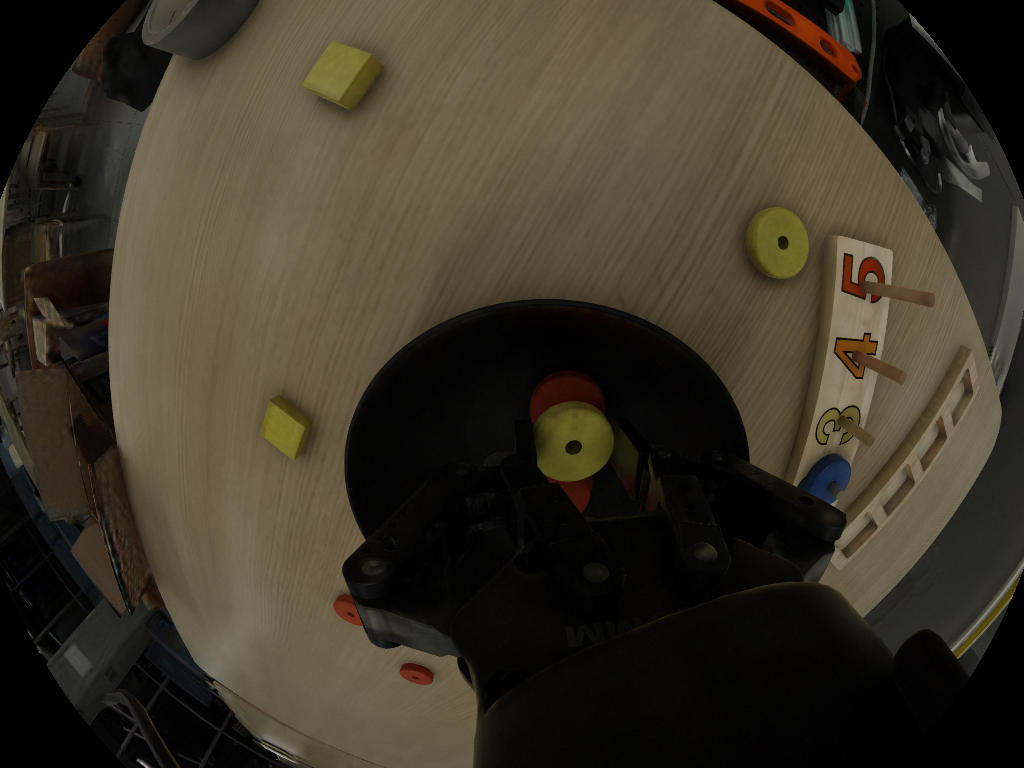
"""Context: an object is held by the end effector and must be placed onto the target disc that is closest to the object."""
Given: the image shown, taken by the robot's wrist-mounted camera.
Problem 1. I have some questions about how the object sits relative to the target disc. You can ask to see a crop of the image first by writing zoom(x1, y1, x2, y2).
zoom(510, 370, 650, 510)
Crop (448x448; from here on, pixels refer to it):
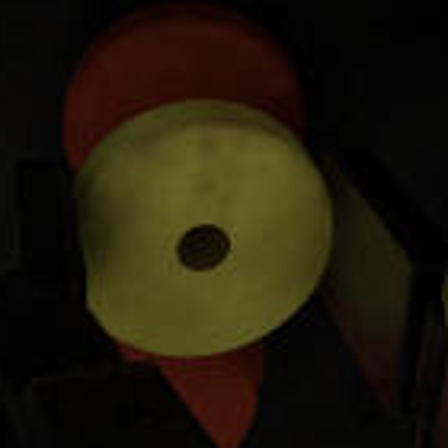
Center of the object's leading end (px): (191, 214)
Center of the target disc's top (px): (185, 134)
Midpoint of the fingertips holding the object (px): (191, 214)
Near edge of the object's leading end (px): (180, 96)
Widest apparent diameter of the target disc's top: 236 px
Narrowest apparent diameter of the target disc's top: 216 px
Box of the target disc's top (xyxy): [66, 22, 302, 239]
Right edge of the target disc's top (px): (304, 122)
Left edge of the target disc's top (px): (67, 146)
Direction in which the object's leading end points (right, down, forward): [-0.04, -0.35, 0.93]
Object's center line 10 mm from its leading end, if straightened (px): (194, 248)
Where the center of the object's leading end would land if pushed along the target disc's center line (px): (187, 174)

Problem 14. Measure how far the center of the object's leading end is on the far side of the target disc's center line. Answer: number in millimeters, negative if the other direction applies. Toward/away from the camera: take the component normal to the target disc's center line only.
6.7

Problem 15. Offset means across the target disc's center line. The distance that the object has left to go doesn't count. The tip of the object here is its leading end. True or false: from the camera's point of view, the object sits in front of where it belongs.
False

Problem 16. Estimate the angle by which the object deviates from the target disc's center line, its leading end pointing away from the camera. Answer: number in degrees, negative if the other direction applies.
-2

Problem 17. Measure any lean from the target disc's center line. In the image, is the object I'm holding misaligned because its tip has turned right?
No

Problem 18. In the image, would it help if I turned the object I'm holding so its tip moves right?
Yes
